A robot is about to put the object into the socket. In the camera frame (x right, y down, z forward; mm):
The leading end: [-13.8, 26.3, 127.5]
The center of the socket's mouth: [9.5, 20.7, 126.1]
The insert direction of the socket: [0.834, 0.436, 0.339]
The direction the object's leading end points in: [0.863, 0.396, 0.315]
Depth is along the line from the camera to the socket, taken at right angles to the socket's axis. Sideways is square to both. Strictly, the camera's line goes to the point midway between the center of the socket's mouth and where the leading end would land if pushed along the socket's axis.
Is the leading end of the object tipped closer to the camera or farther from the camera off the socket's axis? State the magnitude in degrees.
2° closer
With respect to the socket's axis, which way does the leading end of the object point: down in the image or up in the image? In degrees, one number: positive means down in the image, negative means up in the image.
-2
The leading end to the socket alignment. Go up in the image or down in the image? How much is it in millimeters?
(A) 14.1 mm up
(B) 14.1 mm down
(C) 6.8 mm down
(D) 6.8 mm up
A
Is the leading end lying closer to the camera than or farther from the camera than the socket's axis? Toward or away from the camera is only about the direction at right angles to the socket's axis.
farther
